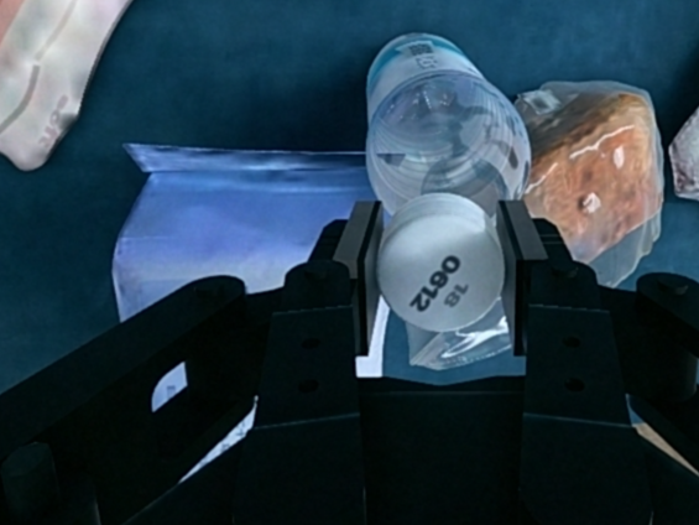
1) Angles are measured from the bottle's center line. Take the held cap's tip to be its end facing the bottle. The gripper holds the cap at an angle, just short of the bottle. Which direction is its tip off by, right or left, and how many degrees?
Right, 5 degrees

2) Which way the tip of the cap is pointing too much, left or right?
It points too much to the right.

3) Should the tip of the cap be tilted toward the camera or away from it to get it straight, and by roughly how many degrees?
Toward the camera, 7°

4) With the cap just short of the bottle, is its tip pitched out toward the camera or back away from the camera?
Back away from the camera

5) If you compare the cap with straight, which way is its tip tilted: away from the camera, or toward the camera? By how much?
Away from the camera, 7 degrees

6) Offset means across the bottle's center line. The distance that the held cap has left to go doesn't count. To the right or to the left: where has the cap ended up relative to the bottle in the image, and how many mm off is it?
To the left, 11 mm

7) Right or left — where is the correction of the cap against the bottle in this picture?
Right

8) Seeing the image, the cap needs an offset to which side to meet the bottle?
The right
